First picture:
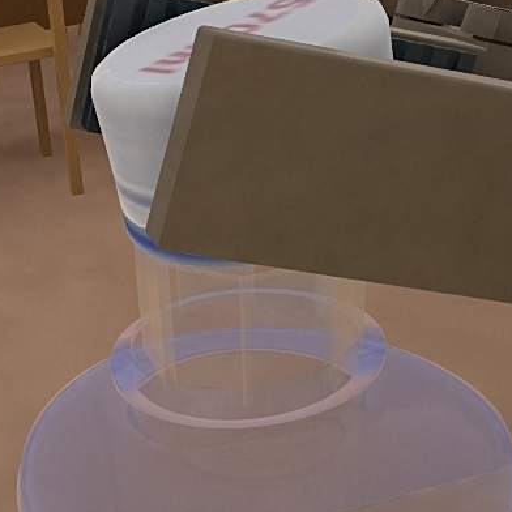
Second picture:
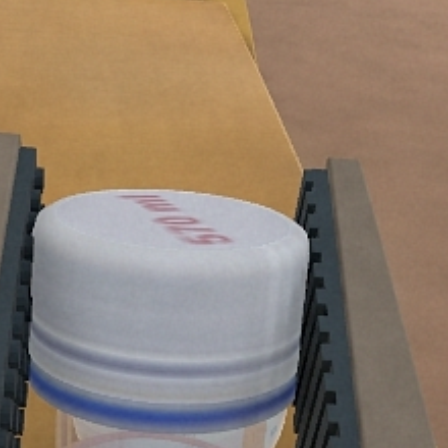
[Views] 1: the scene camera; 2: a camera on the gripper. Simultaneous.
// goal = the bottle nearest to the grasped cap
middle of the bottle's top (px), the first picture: (246, 228)
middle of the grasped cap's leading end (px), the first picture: (261, 196)
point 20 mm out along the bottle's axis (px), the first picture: (241, 70)
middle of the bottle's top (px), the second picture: (161, 396)
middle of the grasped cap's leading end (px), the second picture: (163, 378)
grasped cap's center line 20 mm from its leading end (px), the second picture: (173, 224)
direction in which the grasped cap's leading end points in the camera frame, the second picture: [-0.09, 0.94, 0.34]
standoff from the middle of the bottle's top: 4 mm
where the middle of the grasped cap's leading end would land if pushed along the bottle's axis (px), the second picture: (161, 404)
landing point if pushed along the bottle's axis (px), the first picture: (261, 225)
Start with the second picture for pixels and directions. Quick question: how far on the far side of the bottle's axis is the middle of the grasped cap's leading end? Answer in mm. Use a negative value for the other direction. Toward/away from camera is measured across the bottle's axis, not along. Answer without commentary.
-2
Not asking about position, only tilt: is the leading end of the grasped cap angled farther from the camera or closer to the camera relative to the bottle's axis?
closer
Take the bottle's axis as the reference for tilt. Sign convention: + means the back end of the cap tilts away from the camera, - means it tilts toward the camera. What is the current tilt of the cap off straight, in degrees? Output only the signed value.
+9.4
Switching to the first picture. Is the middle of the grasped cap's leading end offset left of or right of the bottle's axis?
right
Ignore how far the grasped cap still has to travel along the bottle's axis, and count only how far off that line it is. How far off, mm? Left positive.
-2 mm
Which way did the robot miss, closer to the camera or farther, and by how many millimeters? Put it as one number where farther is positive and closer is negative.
+1 mm
